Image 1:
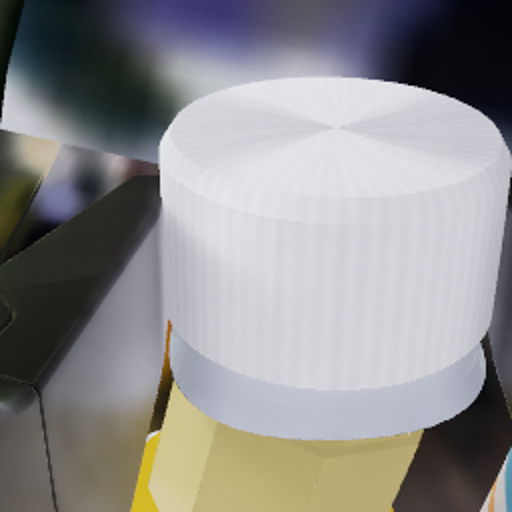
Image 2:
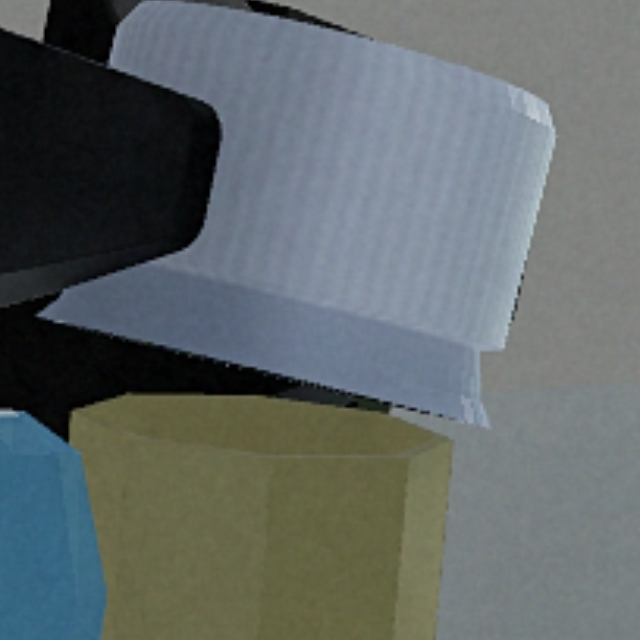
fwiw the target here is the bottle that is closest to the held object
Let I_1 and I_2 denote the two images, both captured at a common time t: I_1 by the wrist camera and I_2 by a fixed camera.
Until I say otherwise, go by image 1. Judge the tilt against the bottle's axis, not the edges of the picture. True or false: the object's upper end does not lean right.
true
